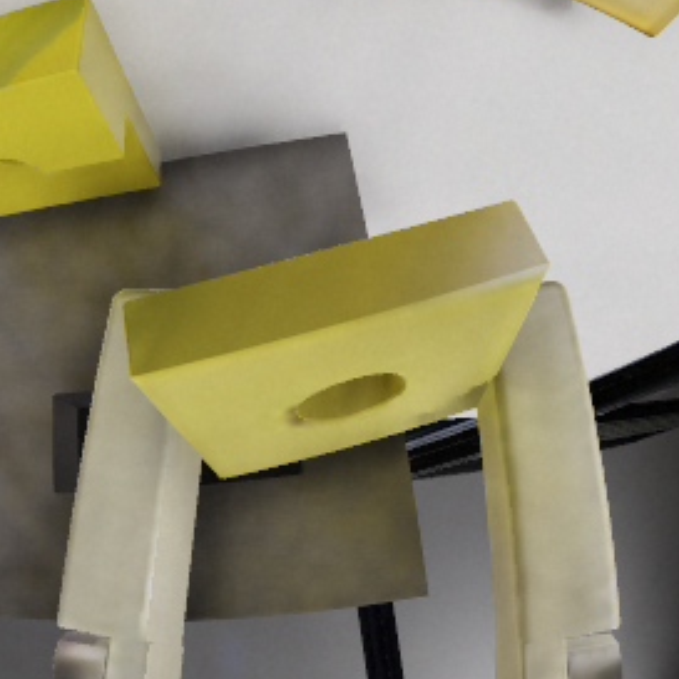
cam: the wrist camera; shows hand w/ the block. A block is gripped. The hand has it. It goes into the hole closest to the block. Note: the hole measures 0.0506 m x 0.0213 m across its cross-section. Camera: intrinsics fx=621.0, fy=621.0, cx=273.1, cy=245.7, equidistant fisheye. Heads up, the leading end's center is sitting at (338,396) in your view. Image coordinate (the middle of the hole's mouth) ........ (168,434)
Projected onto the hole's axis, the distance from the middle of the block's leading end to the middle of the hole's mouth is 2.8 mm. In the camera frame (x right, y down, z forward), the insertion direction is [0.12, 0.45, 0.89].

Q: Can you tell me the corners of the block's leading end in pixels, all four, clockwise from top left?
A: (201,381), (444,315), (480,407), (220,480)
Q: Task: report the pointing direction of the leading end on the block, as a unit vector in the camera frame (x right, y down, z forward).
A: [0.12, 0.55, 0.82]
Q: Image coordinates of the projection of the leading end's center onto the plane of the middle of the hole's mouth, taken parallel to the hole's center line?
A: (338,400)
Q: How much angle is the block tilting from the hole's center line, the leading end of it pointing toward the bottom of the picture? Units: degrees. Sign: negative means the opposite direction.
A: 7
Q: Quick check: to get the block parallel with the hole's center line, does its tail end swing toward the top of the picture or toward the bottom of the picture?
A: down
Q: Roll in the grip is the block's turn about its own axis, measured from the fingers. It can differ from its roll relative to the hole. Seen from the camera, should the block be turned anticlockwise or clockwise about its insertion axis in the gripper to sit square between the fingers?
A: Clockwise
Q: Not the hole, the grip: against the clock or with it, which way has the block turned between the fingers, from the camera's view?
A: against
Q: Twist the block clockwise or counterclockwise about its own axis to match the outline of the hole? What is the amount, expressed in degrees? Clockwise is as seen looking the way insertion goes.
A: 8 deg clockwise
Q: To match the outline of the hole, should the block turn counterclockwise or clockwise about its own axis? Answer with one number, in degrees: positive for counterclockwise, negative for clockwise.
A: -8
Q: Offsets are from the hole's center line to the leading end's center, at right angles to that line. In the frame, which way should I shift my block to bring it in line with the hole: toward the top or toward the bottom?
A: bottom
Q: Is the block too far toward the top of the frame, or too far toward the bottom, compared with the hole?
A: Too far toward the top
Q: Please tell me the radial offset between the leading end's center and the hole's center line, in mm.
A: 34
